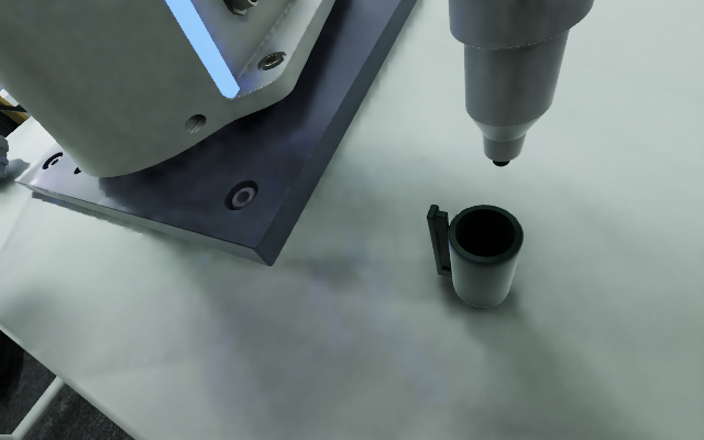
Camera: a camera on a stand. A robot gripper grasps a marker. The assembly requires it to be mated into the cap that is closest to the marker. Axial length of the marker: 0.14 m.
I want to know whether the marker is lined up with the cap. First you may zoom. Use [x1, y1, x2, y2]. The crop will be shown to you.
[360, 0, 680, 320]
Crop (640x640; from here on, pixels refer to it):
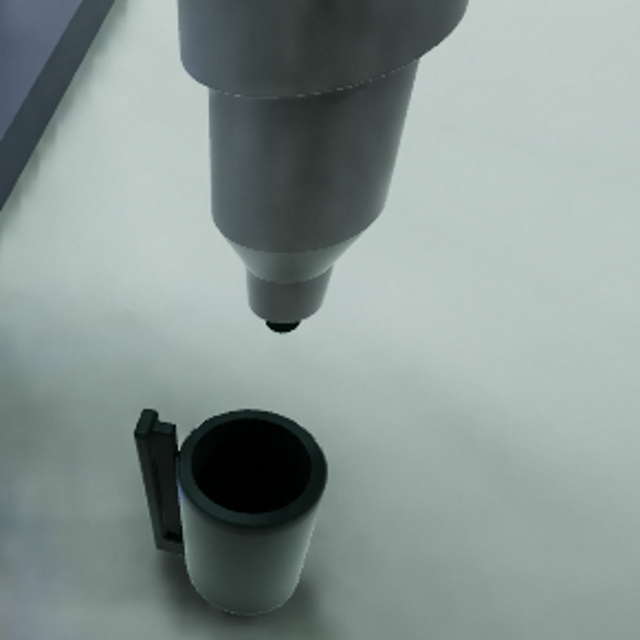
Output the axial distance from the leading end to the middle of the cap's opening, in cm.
1.7 cm
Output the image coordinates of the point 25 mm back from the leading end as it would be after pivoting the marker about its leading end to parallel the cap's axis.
(305, 99)
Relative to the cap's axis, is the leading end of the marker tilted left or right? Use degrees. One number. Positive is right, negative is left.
0
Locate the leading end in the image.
(282, 327)
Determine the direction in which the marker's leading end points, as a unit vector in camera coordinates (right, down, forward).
[0.30, 0.56, 0.77]
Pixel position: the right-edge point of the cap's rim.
(311, 469)
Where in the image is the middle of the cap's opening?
(249, 464)
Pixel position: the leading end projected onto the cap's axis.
(253, 377)
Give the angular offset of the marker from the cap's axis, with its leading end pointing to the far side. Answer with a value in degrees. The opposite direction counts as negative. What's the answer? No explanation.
-1
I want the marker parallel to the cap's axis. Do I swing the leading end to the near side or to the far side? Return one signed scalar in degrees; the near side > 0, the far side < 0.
-1
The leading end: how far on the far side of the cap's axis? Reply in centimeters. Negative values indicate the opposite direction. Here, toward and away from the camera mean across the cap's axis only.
0.7
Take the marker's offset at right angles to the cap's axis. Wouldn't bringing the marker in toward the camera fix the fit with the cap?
Yes
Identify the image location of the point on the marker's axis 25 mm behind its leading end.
(305, 96)
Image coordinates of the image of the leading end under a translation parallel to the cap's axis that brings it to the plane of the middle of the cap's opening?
(273, 420)
